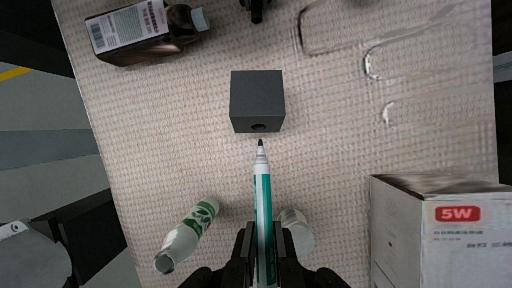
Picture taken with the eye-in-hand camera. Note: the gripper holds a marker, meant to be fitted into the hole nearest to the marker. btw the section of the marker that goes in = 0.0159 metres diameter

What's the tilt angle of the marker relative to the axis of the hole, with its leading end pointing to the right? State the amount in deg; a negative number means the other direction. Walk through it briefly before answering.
Leading end at (260, 138)
50 mm back along its center line: (262, 190)
If it were straight, that would be at (261, 190)
The difference has a component of 1.0 px to the right
At about 1.1 px/mm, that's 1.0 / 1.1 = 0.9 mm
Its rear end leans asin(0.9 / 50) = 1° that way, so its leading end points to the left
Final answer: -1

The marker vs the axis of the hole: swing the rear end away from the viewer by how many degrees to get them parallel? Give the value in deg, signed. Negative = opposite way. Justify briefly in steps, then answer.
If it were straight, the marker would be seen about 70° from end-on
It's seen about 71° from end-on
Its rear end leans 71 - 70 = 1° away from the viewer, so its leading end points toward the viewer
Final answer: -1

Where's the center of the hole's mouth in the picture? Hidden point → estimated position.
(258, 127)

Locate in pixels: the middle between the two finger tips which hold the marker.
(264, 236)

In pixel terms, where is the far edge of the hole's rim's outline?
(258, 130)

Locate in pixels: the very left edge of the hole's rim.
(251, 127)

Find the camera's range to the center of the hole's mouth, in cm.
16.6 cm

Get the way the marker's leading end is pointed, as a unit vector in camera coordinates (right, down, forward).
[-0.04, -0.96, 0.29]

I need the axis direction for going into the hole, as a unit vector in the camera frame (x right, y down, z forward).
[-0.02, -0.95, 0.31]

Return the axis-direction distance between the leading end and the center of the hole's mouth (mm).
16.0 mm

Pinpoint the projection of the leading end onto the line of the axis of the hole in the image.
(259, 141)

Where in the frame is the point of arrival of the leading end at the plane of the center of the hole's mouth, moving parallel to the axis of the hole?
(259, 124)
